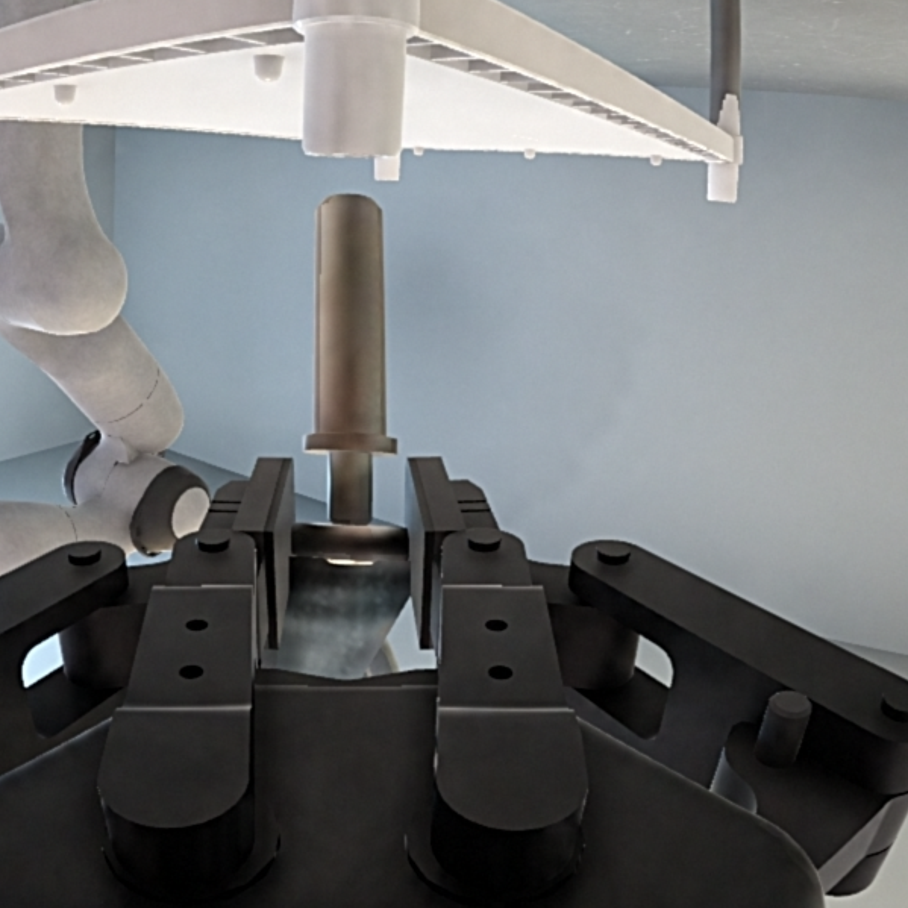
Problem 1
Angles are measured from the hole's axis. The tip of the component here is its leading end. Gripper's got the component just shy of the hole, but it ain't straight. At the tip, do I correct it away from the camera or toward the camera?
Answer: Toward
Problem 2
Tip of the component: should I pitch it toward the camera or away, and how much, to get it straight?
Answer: Toward, 19°
